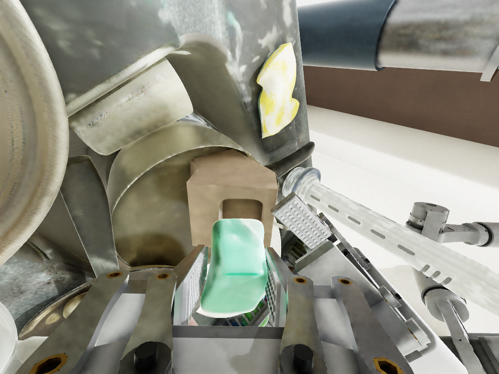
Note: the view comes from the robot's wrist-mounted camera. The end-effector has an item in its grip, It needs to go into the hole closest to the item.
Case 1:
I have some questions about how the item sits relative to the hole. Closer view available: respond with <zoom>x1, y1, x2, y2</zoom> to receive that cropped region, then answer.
<zoom>170, 170, 340, 340</zoom>
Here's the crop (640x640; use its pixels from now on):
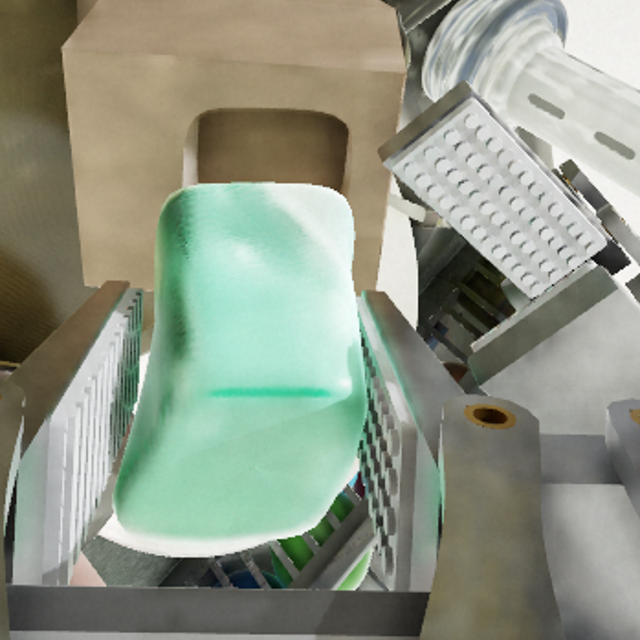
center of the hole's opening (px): (264, 191)
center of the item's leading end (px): (252, 269)
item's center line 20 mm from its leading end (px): (247, 349)
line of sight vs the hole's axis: 37°
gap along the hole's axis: 29.4 mm
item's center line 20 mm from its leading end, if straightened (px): (241, 344)
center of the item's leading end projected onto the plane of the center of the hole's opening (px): (264, 185)
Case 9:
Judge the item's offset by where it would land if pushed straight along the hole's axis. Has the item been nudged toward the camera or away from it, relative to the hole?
Toward it
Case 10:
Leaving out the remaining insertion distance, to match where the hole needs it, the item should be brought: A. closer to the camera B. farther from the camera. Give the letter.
B
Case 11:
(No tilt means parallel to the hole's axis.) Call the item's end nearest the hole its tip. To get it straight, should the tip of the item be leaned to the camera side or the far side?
Lean it 3° to the far side.
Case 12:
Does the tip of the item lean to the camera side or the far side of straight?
It leans to the camera side, by 3°.
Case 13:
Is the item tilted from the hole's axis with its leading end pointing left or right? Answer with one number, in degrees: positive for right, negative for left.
-4
